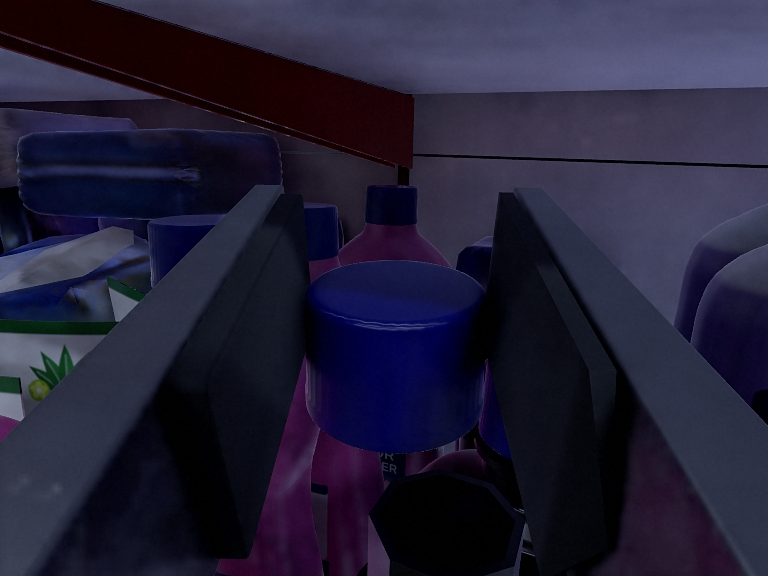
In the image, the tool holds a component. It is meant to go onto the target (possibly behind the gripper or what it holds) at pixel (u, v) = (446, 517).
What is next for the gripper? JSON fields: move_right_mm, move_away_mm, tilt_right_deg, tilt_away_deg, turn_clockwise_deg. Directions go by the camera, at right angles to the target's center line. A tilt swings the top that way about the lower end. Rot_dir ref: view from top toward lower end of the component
{"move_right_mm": 9.1, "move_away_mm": -10.1, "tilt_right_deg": 0, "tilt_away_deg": 6, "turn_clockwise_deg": 0}
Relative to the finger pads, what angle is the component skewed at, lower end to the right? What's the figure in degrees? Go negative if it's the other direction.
0
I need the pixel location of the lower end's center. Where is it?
(394, 395)
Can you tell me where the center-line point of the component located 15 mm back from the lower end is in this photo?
(395, 310)
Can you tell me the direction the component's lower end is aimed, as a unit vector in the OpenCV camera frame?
[-0.01, 0.93, 0.37]
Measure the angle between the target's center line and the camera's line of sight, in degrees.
49 degrees
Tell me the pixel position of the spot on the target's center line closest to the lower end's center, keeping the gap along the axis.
(452, 434)
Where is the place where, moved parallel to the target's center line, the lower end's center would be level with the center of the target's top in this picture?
(391, 469)
